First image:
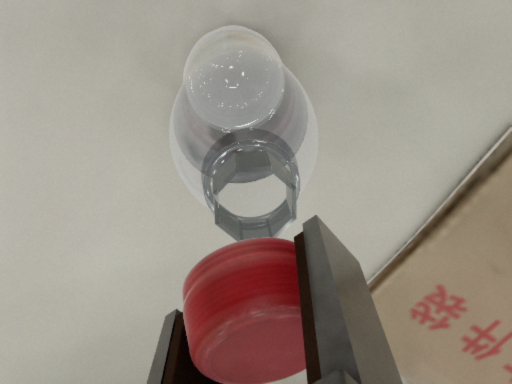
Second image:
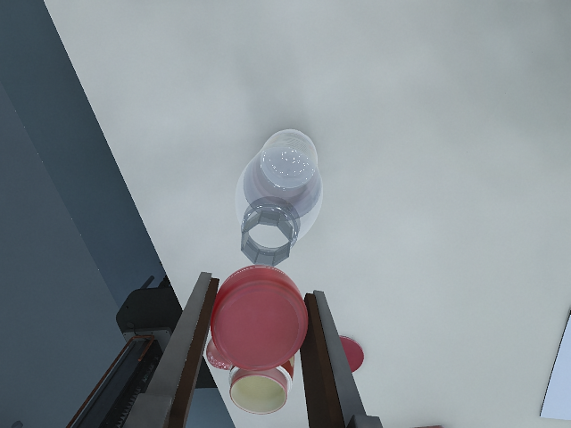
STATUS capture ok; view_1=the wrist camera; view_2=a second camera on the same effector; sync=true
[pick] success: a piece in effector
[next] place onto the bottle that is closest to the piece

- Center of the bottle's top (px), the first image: (255, 205)
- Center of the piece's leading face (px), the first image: (251, 282)
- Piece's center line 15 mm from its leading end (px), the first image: (264, 340)
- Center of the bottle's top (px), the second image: (265, 245)
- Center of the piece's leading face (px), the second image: (258, 305)
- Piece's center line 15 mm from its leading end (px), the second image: (260, 323)
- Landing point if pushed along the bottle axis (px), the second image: (271, 249)
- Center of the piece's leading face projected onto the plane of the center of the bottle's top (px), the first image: (242, 208)
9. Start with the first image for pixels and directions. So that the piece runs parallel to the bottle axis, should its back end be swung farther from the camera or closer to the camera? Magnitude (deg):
Closer, 22°
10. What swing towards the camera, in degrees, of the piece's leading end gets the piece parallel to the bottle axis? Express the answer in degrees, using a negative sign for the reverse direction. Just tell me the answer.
-22
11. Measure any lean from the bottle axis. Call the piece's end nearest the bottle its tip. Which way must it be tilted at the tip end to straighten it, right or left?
right
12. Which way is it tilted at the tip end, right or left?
left
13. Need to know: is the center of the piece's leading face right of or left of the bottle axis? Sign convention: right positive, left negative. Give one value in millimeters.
-3.9
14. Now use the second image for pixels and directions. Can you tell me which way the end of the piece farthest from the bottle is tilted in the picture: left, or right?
Right
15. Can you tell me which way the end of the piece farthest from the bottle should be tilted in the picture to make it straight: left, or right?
Left
